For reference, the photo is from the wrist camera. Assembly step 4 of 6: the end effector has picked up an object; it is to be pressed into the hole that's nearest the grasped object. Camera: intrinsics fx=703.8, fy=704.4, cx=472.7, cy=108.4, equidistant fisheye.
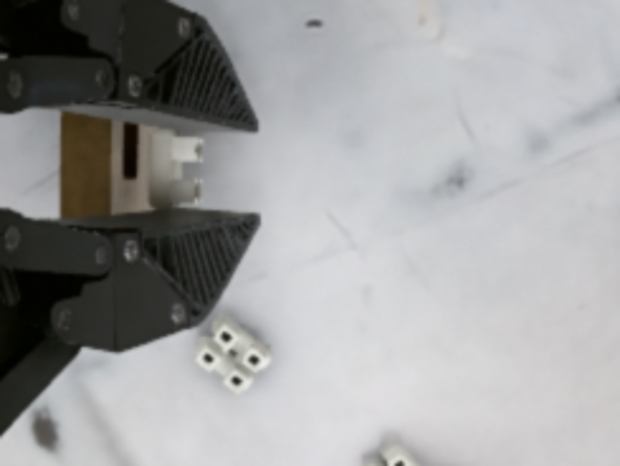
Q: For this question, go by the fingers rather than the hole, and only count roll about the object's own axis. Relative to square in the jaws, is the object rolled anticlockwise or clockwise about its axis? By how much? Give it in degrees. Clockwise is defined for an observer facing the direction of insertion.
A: clockwise, 0.1 degrees

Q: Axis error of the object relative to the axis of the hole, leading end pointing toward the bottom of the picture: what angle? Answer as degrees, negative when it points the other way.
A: -0.6

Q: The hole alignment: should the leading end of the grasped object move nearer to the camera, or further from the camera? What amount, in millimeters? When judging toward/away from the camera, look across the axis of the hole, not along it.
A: Hard to tell from this view: probably between 13 mm nearer and 2 mm further. I'd look again from closer, or from another side.

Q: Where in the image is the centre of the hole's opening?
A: (131, 135)

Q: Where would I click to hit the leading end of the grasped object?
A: (152, 168)

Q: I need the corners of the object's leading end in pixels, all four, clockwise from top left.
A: (148, 128), (159, 132), (157, 206), (146, 208)

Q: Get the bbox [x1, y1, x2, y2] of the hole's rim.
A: [122, 87, 139, 180]

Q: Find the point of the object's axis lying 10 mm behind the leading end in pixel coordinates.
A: (186, 170)

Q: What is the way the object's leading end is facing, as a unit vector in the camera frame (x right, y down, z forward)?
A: [-0.97, -0.03, -0.25]

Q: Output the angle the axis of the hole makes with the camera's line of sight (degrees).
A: 77.0 degrees

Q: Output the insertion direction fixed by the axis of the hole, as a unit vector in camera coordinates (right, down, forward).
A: [-0.97, -0.02, -0.26]

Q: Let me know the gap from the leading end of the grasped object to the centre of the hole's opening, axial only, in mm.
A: 6 mm

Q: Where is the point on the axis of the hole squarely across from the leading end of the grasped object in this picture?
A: (151, 136)

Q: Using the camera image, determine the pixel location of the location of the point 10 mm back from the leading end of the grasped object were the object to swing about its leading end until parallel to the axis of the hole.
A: (186, 169)
